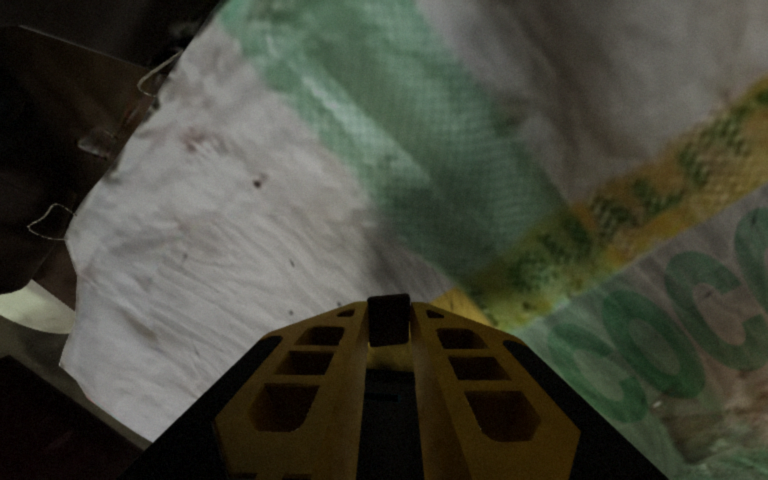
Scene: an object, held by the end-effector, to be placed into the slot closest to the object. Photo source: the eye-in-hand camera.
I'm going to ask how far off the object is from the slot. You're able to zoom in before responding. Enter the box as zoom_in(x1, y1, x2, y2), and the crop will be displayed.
zoom_in(310, 280, 470, 440)
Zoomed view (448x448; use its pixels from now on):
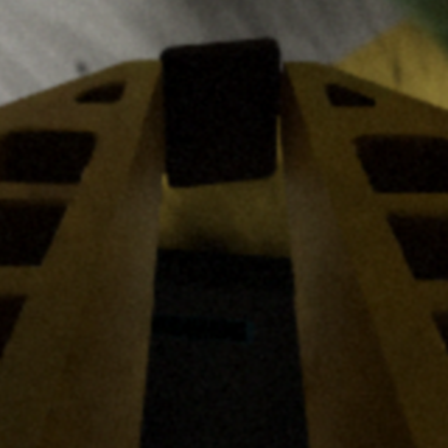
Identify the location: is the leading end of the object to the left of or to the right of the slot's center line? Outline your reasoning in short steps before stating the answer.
Leading end at x=221, y=178, slot at x=193, y=328
Gap along the axis ≈ 31.6 mm
Pushed straight in, it lands at x=220, y=299
Its miss has a component of 26.8 px right
Scale that way ≈ 6.01 px/mm
Offset = 26.8 / 6.01 = 4.5 mm
Answer: Right
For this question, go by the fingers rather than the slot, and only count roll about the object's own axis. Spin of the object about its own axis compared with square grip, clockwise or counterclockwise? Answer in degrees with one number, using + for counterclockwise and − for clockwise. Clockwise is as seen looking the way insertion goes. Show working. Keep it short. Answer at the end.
Across its leading end, its midline runs from x=166, y=185 to x=274, y=172
Square in the fingers, that would run from x=166, y=178 to x=276, y=179
So it's rolled about 9° counterclockwise
Answer: 9
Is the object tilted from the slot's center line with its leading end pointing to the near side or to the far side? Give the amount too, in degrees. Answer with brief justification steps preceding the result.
Leading end at x=221, y=178
20 mm back along its center line: x=220, y=70
If it were straight, that would be at x=221, y=80
The difference has a component of 10.3 px to the far side
At about 5.61 px/mm, that's 10.3 / 5.61 = 1.8 mm
Its tail end leans asin(1.8 / 20) = 5° that way, so its leading end points to the near side
Answer: Near side, 5°
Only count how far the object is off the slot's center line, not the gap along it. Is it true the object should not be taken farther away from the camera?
Yes
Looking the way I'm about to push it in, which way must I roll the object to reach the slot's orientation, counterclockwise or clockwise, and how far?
Clockwise, 12°.
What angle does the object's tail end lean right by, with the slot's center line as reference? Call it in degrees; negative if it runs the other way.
0
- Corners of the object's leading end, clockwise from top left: x=165, y=179, x=273, y=167, x=276, y=178, x=166, y=190
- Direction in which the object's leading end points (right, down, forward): [0.01, 0.91, 0.42]
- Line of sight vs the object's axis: 42°
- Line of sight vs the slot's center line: 27°
